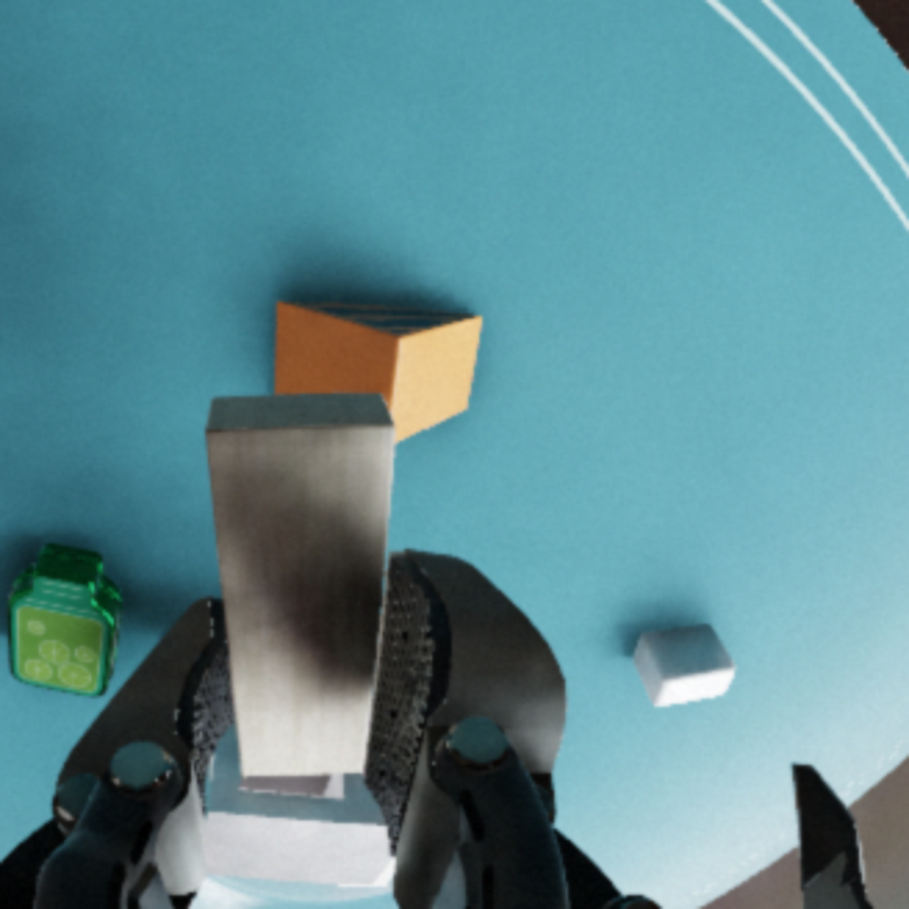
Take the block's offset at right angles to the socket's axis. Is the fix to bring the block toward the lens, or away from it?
Away from the lens, 11 mm.
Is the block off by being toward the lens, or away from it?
Toward the lens, 11 mm.
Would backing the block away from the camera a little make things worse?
No
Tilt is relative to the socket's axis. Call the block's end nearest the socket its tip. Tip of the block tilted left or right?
Right
